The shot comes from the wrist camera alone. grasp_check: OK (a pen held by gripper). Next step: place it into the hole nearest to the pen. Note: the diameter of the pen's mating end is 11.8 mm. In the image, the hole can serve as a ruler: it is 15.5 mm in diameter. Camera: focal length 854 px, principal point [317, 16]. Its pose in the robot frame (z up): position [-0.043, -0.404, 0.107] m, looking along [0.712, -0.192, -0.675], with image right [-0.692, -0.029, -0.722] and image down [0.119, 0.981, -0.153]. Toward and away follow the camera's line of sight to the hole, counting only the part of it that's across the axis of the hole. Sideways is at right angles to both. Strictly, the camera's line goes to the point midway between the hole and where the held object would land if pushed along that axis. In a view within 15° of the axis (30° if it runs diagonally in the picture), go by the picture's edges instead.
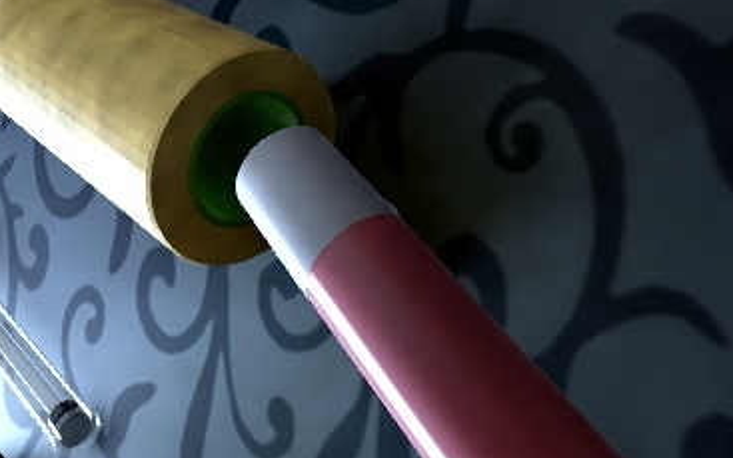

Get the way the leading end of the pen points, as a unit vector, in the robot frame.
[0.82, -0.57, -0.06]
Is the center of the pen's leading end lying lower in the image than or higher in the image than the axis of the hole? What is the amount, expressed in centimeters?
0.1 cm higher
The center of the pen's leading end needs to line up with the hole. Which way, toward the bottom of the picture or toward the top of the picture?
down
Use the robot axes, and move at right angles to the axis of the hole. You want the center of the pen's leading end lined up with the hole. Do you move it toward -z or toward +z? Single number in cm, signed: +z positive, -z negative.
-0.5
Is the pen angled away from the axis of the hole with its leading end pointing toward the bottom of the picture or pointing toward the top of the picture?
up
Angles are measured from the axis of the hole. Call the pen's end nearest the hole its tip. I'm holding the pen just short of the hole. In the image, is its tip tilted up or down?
Up
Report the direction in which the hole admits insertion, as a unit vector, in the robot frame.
[0.94, -0.34, 0.00]
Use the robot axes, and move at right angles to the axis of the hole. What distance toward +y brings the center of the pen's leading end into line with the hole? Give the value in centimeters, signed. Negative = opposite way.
+0.3
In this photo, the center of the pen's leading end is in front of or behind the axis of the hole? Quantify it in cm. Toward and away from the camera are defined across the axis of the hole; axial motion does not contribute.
0.6 cm in front
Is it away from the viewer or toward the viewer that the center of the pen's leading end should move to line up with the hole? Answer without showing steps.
away
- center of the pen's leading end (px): [278, 164]
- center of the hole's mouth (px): [250, 159]
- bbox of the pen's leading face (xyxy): [231, 120, 323, 207]
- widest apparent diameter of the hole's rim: 131 px
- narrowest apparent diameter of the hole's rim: 94 px
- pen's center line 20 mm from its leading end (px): [384, 294]
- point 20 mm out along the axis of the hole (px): [363, 226]
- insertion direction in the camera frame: [-0.64, -0.22, 0.73]
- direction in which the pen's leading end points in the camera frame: [-0.51, -0.45, 0.73]
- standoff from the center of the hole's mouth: 1.0 cm
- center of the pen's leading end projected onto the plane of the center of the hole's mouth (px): [224, 133]
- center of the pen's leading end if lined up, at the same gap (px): [304, 191]
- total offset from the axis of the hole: 0.6 cm
